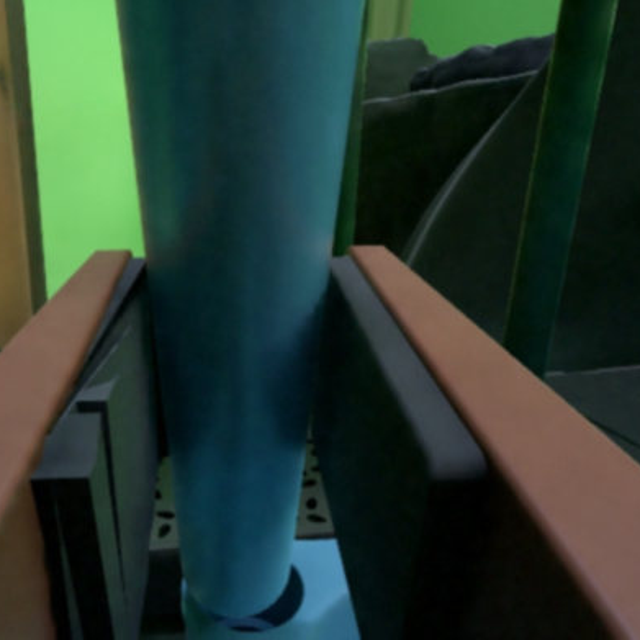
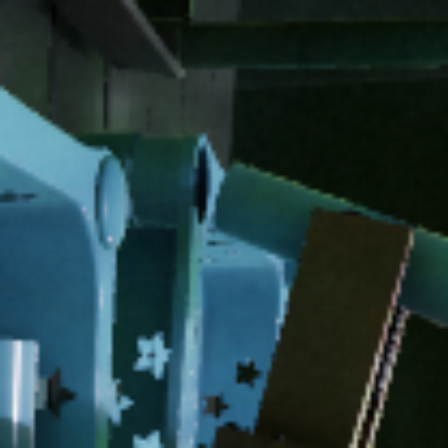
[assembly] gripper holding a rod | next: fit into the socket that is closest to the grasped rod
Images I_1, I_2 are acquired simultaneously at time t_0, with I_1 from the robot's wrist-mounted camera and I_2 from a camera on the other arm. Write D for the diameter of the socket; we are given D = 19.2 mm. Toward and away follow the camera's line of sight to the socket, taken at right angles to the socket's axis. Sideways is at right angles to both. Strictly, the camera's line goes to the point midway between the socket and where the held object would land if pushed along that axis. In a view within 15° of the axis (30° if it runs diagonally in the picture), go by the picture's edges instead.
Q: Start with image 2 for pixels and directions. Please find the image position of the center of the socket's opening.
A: [202, 183]
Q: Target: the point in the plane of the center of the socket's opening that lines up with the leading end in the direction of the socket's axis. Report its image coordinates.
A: [199, 195]
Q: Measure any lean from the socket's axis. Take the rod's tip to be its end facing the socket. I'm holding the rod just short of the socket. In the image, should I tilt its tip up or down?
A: Down
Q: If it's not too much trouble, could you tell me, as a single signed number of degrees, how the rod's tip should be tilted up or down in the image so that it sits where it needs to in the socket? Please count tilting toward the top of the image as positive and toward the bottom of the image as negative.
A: -15.0°
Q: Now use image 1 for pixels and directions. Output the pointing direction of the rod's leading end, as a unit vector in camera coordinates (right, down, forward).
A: [0.00, 0.84, 0.55]
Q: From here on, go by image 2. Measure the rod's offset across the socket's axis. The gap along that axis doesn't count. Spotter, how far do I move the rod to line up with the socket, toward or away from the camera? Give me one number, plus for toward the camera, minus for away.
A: -3.5 mm
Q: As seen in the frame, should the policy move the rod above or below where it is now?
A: Above
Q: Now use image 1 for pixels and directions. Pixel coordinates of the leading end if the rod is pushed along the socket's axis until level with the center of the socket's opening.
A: [234, 601]
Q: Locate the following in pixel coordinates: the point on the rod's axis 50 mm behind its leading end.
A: [237, 311]
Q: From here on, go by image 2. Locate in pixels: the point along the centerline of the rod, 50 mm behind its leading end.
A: [388, 260]
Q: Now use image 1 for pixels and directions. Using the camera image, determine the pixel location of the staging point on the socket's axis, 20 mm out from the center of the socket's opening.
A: [251, 484]
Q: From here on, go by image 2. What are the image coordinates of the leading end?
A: [224, 196]
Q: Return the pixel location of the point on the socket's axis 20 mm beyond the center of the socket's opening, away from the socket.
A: [272, 187]
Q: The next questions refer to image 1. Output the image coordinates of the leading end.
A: [235, 566]
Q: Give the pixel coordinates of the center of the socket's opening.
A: [247, 583]
